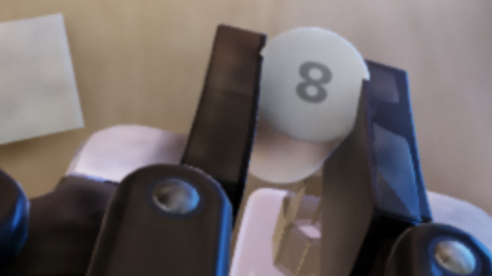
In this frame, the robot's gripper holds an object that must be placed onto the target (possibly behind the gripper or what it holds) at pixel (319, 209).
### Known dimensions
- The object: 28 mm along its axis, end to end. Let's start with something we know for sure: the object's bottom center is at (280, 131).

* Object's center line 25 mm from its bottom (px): (309, 87)
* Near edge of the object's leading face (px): (264, 181)
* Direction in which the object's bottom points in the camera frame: [-0.26, 0.36, 0.90]
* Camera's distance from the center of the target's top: 15.0 cm
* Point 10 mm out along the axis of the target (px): (327, 189)
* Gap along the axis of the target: 10.6 mm
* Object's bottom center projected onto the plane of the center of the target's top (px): (275, 156)
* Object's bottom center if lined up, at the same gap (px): (328, 187)
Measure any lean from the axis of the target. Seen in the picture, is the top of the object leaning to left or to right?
right
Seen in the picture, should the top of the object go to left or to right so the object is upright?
left
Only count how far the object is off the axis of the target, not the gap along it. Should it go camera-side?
Yes.
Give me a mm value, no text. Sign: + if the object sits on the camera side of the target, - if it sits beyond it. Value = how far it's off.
-7.5
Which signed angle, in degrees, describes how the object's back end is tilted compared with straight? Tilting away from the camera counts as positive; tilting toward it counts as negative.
-8°
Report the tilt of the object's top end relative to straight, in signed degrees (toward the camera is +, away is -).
+8°
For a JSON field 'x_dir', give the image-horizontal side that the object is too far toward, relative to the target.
left
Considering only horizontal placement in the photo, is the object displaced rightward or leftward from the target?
It's displaced leftward.
